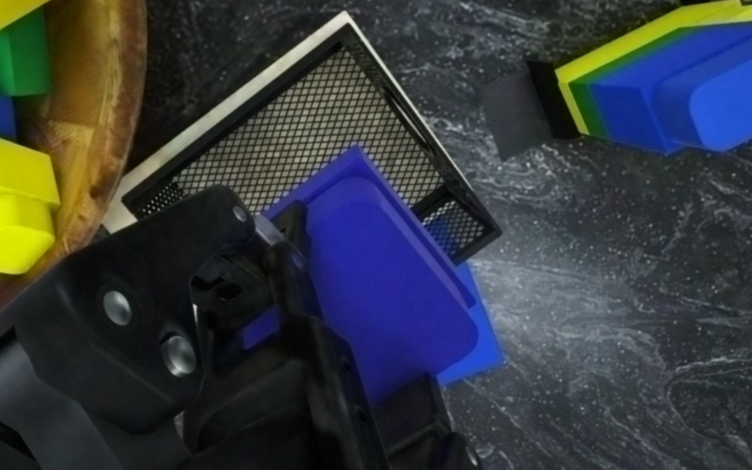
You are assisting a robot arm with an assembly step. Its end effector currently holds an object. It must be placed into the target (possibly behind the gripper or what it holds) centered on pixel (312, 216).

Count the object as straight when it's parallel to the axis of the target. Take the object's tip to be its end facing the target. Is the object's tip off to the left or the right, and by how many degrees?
The right, 4°
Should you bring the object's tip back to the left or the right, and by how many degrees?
The left, 4°
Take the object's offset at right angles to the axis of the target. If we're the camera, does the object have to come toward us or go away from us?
toward us
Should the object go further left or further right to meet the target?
left
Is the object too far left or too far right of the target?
right
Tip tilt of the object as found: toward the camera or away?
As found, the tip is tilted 5° toward the camera.
